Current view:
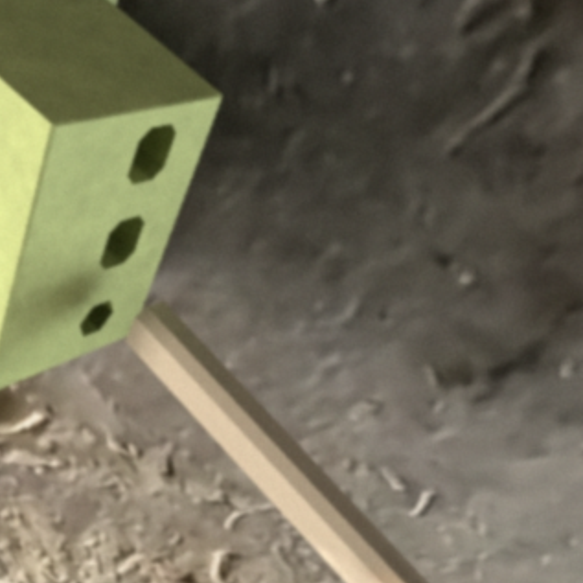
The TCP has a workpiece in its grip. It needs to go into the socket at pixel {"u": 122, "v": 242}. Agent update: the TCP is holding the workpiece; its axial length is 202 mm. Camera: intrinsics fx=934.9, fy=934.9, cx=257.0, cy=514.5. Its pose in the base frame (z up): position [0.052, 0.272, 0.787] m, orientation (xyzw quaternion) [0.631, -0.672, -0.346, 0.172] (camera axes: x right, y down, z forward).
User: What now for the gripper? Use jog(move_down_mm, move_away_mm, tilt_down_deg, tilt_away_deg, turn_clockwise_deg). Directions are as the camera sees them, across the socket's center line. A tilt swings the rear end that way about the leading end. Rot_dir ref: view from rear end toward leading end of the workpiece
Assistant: jog(-8.2, -3.5, -4, 2, 0)
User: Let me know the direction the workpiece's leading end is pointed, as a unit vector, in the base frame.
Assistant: [0.46, 0.72, -0.53]
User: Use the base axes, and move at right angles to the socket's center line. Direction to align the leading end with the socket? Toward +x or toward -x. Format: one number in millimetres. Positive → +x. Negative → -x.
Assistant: +6.7
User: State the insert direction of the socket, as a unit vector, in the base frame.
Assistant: [0.46, 0.76, -0.46]
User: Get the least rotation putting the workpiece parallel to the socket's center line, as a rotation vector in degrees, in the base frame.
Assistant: [4, -2, 1]
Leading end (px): (146, 323)
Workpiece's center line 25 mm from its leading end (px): (230, 414)
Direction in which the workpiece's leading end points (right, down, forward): [-0.65, -0.72, 0.24]
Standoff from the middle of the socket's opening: 13.1 mm
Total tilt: 5 degrees
